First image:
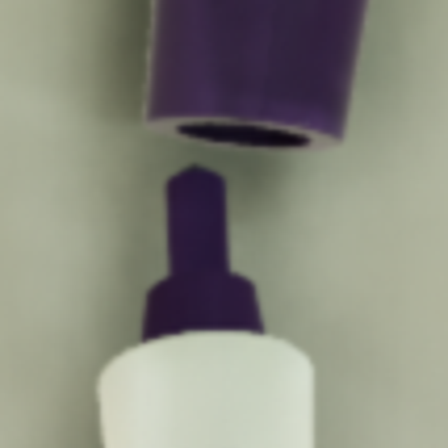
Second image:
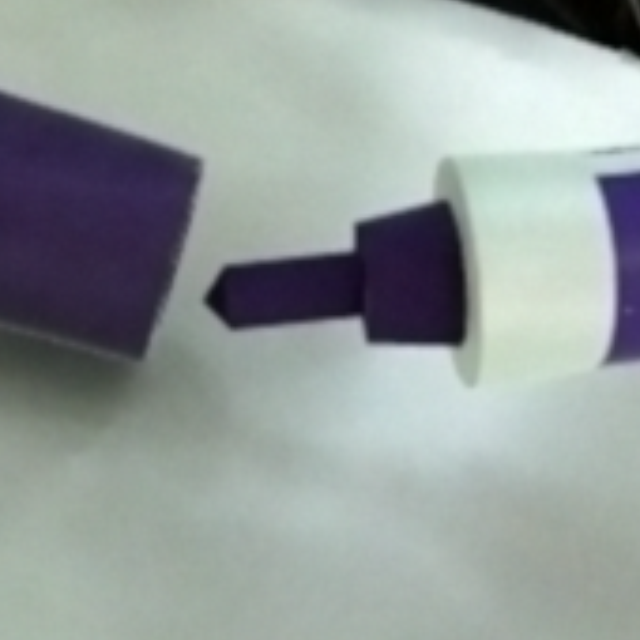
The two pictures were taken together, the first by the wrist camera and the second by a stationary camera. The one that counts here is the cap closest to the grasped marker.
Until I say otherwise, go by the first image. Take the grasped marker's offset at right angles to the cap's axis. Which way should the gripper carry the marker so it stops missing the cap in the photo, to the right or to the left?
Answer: It should carry it to the right.
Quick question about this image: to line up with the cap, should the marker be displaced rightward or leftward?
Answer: It should be displaced rightward.
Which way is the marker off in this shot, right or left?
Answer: It's off to the left.
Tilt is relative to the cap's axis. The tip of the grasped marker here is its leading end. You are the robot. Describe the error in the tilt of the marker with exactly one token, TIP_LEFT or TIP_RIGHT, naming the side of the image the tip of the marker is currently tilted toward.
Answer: TIP_LEFT
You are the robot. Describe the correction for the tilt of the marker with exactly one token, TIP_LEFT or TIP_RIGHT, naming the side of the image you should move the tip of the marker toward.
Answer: TIP_RIGHT
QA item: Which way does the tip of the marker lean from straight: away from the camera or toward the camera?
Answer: The tip leans 22° away from the camera.
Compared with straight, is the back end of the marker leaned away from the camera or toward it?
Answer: Toward the camera
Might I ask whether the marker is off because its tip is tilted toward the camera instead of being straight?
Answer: No
